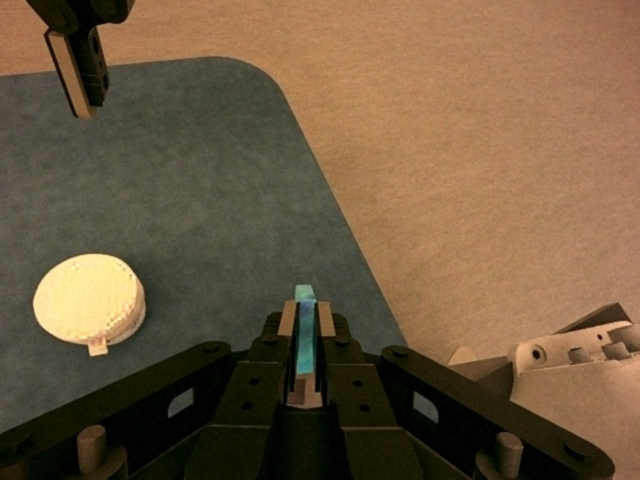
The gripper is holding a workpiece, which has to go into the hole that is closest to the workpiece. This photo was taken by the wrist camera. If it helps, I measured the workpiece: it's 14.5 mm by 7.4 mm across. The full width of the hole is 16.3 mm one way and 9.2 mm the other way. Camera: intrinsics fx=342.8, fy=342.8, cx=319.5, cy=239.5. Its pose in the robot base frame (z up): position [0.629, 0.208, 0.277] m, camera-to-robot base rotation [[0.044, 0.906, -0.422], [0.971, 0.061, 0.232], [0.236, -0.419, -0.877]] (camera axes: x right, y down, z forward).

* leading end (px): (302, 363)
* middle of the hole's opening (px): (296, 390)
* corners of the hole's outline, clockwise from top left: (288, 378), (305, 379), (305, 404), (287, 404)
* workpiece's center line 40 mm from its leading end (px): (305, 296)
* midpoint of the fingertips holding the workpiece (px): (306, 328)
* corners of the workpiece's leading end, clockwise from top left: (293, 354), (307, 352), (312, 372), (297, 374)
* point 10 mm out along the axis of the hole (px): (297, 376)
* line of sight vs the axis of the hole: 43°
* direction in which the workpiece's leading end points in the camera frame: [-0.05, 0.92, 0.39]
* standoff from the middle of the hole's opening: 14.1 mm
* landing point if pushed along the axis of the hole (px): (301, 383)
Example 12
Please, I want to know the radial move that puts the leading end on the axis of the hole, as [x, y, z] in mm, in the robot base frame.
[3.5, -2.8, 2.8]
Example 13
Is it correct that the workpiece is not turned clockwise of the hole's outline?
Yes
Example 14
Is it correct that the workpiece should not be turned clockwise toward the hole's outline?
No
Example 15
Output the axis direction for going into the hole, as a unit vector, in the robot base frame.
[0.66, 0.07, -0.75]
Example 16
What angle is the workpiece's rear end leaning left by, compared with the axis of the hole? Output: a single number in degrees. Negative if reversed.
1
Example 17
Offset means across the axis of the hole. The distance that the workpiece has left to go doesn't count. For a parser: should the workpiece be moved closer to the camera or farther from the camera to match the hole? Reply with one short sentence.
It should be moved closer to the camera.
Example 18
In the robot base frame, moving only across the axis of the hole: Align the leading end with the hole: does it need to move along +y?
no
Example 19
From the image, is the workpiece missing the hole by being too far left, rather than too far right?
No
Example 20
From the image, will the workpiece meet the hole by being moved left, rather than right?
Yes
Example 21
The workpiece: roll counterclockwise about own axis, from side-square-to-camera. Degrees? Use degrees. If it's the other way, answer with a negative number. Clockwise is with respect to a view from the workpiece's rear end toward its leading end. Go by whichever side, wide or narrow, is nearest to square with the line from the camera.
12
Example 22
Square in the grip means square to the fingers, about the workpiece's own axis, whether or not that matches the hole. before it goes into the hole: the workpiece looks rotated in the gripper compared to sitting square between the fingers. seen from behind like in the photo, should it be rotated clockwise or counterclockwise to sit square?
clockwise
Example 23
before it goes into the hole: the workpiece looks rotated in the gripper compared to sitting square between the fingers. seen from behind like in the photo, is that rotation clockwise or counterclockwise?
counterclockwise
